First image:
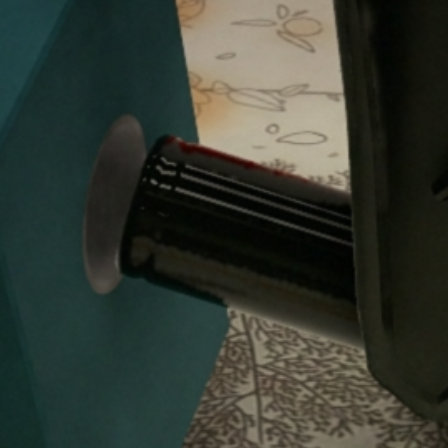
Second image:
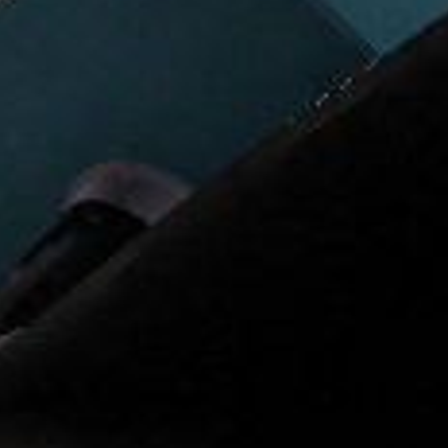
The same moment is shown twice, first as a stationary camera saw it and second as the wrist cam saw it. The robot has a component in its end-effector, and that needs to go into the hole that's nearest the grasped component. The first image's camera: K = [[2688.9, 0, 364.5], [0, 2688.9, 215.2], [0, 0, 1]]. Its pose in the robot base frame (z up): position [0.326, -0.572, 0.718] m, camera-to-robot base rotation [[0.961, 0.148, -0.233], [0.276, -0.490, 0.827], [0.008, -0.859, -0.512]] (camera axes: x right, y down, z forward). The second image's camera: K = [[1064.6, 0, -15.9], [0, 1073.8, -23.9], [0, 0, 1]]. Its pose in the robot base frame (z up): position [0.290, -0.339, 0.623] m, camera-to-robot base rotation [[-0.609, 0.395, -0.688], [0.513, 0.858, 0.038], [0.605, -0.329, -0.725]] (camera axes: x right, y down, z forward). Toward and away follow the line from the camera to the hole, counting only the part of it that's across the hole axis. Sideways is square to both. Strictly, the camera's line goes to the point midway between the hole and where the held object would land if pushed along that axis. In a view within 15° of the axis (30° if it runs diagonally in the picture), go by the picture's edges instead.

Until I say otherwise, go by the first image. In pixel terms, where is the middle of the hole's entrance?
(115, 204)

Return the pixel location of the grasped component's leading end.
(136, 202)

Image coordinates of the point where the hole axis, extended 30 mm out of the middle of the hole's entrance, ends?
(345, 240)

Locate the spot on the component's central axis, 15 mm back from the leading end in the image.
(251, 238)

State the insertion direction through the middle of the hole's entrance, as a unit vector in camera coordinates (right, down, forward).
[-0.96, -0.15, 0.23]

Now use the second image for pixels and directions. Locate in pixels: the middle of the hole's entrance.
(157, 261)

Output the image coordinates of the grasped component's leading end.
(146, 268)

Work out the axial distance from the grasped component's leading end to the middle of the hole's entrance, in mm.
3.2

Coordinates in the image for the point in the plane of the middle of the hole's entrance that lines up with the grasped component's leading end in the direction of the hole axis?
(162, 249)

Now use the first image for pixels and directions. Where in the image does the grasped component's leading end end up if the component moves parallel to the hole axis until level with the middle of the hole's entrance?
(112, 198)

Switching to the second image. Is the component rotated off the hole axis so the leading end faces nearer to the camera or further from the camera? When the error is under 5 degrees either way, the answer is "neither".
nearer

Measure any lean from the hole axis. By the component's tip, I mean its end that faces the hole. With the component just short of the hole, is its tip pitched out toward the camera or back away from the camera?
Out toward the camera

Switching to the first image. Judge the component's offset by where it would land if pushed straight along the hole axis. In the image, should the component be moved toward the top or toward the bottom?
Bottom

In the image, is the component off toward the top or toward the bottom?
Top
